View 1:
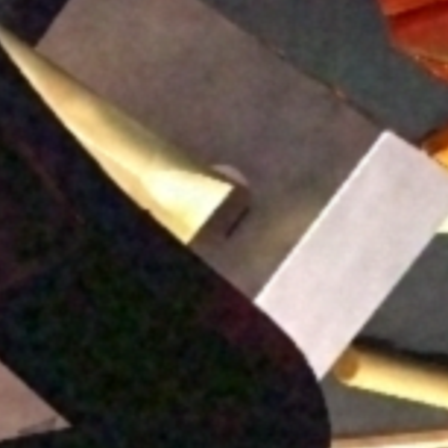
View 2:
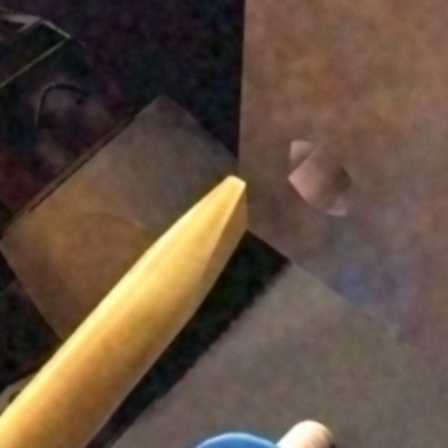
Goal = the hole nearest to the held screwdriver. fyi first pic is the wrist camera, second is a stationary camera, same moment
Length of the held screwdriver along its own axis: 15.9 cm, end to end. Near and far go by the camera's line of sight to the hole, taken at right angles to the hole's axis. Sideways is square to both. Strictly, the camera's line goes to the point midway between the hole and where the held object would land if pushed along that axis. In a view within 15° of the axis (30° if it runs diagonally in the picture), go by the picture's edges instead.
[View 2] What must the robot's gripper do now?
Swing the held screwdriver's back end 3.6° left and 3.7° towards the camera, pivoting on its leading end. Shift the held screwdriver 7 mm right and 4 mm towards the camera. Then push it straight in.
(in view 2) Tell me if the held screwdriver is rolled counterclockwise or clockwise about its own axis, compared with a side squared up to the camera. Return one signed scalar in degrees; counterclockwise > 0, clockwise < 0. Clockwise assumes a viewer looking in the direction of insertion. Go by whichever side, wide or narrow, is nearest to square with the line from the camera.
22.0
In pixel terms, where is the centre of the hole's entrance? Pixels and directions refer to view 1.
(212, 208)
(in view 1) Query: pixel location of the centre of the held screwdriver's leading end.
(205, 211)
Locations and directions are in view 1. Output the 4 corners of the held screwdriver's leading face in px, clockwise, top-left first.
(223, 175), (236, 187), (187, 248), (174, 234)
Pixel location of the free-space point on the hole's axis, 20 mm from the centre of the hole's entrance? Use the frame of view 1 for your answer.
(135, 170)
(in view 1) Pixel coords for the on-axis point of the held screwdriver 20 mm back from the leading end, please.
(126, 158)
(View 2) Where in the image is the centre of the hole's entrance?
(319, 178)
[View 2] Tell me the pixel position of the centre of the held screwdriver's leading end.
(240, 199)
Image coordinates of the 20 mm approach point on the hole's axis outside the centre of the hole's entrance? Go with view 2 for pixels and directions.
(240, 263)
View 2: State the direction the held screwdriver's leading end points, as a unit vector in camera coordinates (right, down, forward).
[0.61, -0.60, 0.51]
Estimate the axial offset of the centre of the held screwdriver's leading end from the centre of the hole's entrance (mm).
10
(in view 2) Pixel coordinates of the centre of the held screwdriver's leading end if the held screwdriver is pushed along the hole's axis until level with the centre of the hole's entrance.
(281, 158)
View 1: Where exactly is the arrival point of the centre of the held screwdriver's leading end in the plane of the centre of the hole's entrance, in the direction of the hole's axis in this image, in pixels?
(245, 231)
